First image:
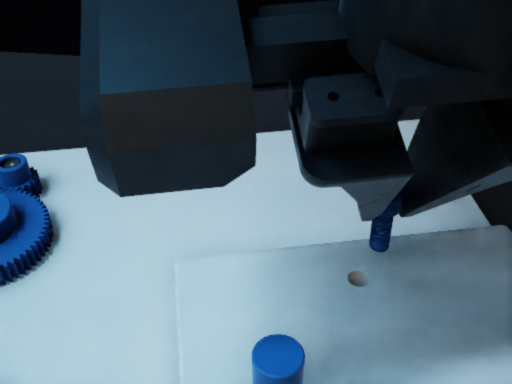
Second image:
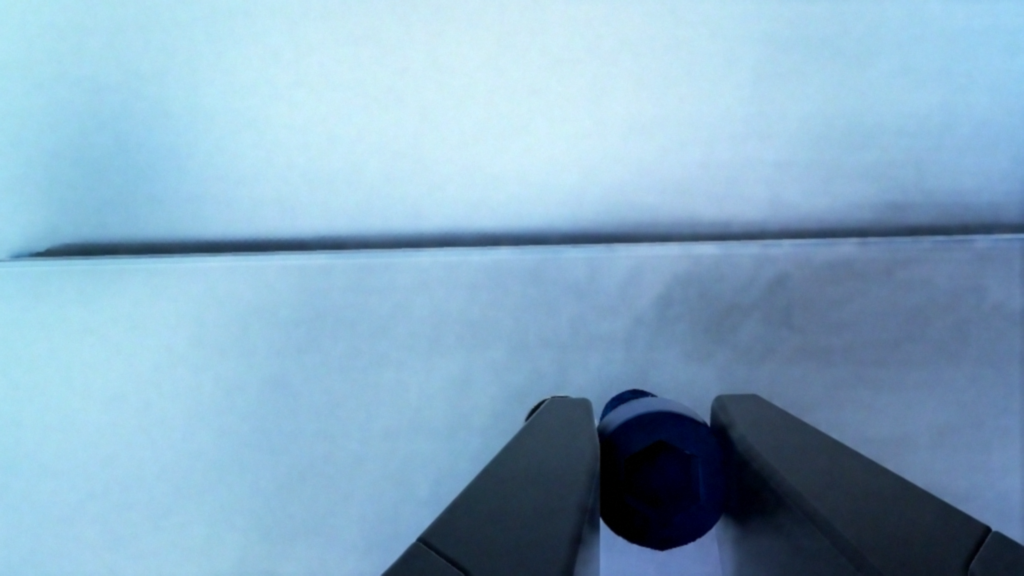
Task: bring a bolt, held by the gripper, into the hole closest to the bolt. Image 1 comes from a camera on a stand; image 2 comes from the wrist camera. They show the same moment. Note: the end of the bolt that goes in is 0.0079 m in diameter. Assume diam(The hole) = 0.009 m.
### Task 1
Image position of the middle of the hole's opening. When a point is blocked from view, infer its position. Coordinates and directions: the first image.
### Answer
(358, 278)
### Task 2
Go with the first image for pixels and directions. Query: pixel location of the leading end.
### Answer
(378, 245)
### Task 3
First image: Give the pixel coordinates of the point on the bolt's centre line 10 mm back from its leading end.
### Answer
(381, 226)
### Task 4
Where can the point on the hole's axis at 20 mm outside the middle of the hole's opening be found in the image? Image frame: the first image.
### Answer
(363, 242)
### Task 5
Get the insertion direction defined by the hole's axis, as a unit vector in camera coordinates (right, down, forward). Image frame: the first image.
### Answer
[0.01, 0.78, 0.63]
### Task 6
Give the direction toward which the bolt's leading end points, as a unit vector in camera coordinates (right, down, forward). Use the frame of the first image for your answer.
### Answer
[0.03, 0.77, 0.63]
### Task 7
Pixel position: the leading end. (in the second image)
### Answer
(634, 424)
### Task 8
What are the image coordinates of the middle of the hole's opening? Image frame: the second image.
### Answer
(560, 432)
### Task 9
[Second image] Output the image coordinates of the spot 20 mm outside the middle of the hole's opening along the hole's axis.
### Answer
(567, 466)
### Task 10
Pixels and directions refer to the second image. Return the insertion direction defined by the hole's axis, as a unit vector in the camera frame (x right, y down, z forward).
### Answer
[0.01, -0.05, 1.00]
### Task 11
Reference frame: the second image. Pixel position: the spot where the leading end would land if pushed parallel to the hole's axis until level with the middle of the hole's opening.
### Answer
(623, 404)
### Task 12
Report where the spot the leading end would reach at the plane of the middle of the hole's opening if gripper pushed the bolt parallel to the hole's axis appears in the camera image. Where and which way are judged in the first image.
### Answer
(374, 270)
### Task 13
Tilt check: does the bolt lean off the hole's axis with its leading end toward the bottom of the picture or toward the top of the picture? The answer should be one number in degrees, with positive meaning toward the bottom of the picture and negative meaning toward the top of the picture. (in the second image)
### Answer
0
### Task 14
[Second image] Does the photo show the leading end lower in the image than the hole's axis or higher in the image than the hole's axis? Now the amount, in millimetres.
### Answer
3.5 mm higher
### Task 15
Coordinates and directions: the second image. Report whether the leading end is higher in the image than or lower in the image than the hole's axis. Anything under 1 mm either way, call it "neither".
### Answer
higher
